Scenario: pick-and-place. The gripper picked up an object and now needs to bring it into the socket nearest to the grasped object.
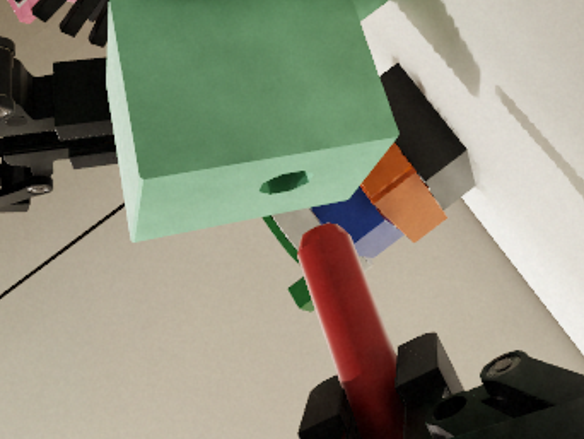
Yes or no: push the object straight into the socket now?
No. Tilt the object's tail end 4° to the left and 4° further from the camera, pivoting on its leading end. Move the object 0.0036 m to the left and 0.0027 m further from the camera. Then guide it straight in.
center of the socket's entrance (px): [286, 182]
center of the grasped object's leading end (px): [318, 231]
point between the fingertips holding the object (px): [395, 402]
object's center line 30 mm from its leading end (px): [375, 389]
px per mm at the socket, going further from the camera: 1.6
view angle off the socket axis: 72°
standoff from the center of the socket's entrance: 0.0121 m
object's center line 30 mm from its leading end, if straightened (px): [363, 395]
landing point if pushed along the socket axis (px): [302, 173]
